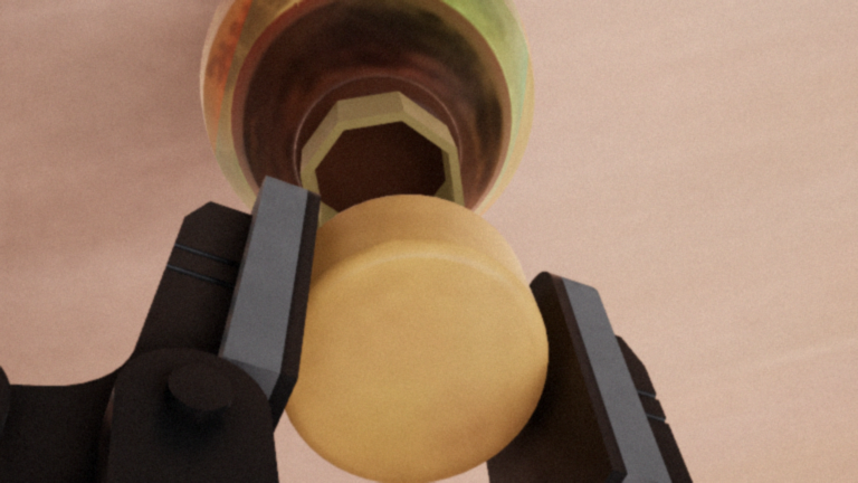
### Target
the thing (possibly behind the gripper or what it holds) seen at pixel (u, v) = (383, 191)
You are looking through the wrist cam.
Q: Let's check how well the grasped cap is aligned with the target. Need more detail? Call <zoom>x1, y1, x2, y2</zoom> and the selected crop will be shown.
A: <zoom>150, 50, 580, 480</zoom>
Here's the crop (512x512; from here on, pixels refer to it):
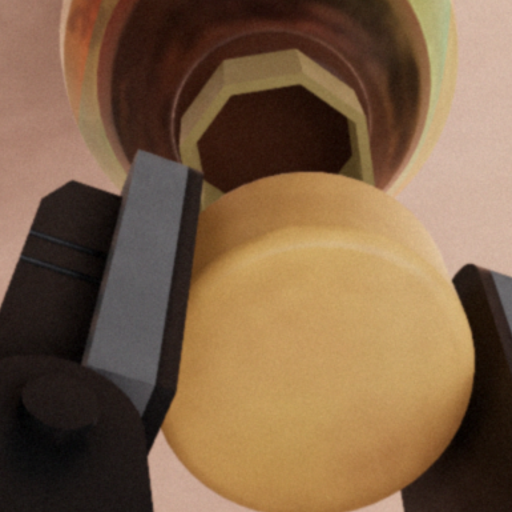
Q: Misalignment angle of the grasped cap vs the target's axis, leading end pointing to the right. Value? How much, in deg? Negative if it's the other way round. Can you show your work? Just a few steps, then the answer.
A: Leading end at (302, 308)
10 mm back along its center line: (311, 352)
If it were straight, that would be at (310, 353)
The difference has a component of 1.5 px to the right
At about 10.33 px/mm, that's 1.5 / 10.33 = 0.1 mm
Its rear end leans asin(0.1 / 10) = 1° that way, so its leading end points to the left
Answer: -1
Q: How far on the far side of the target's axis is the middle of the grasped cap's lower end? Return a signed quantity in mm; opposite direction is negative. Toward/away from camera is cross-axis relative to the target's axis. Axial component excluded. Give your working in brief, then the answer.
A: Leading end at (302, 308), target at (278, 168)
Gap along the axis ≈ 29.7 mm
Pushed straight on, it lands at (285, 206)
Its miss has a component of 38.7 px further from the camera
Scale that way ≈ 7.31 px/mm
Offset = 38.7 / 7.31 = 5.3 mm
Answer: 5.3
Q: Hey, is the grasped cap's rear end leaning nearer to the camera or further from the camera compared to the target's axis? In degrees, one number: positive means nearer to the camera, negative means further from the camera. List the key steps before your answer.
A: If it were straight, the grasped cap would be seen about 27° from end-on
It's seen about 26° from end-on
Its rear end leans 27 - 26 = 1° nearer to the camera, so its leading end points further from the camera
Answer: 1
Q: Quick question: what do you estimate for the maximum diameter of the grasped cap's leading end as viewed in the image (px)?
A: 294 px
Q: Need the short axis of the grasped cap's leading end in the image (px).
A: 265 px
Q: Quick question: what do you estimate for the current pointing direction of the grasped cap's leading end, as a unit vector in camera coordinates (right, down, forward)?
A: [-0.11, -0.36, 0.93]
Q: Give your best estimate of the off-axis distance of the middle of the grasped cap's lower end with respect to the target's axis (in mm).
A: 5.3 mm
